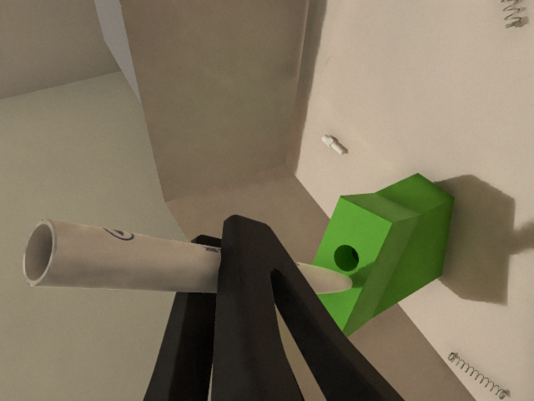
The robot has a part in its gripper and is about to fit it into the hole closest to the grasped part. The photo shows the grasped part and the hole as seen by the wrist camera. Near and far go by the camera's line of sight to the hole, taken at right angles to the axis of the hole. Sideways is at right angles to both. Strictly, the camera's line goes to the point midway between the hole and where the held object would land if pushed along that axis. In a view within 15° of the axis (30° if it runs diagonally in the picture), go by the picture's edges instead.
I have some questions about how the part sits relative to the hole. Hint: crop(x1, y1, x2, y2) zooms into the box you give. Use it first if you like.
crop(270, 210, 410, 350)
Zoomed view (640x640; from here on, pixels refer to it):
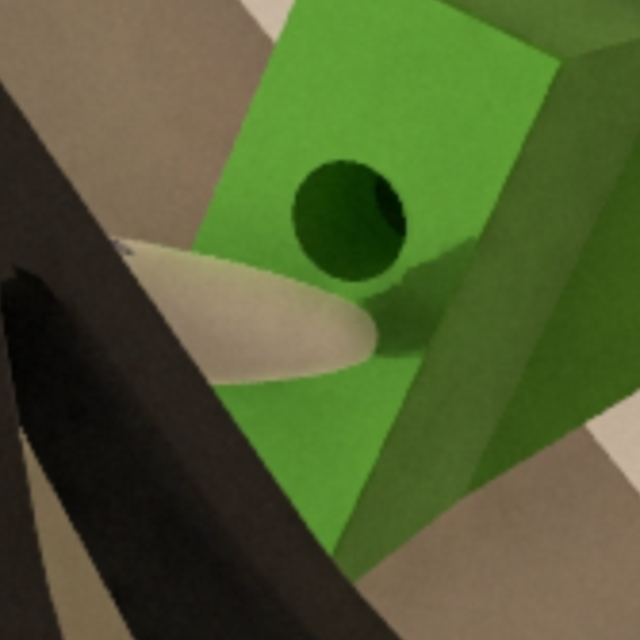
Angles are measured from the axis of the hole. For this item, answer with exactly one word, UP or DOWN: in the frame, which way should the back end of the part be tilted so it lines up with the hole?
DOWN
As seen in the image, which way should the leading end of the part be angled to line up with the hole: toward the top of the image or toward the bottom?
top
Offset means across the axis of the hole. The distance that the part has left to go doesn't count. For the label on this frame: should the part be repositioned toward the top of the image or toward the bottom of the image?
Top
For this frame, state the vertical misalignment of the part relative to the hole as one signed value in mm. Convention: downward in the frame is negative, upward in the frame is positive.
-8.1 mm
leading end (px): (352, 335)
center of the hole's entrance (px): (348, 221)
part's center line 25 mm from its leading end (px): (188, 319)
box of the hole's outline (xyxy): [292, 160, 406, 281]
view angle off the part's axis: 26 degrees
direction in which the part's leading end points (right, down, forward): [0.60, 0.21, 0.77]
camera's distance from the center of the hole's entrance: 14.7 cm
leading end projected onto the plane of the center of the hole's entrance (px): (360, 331)
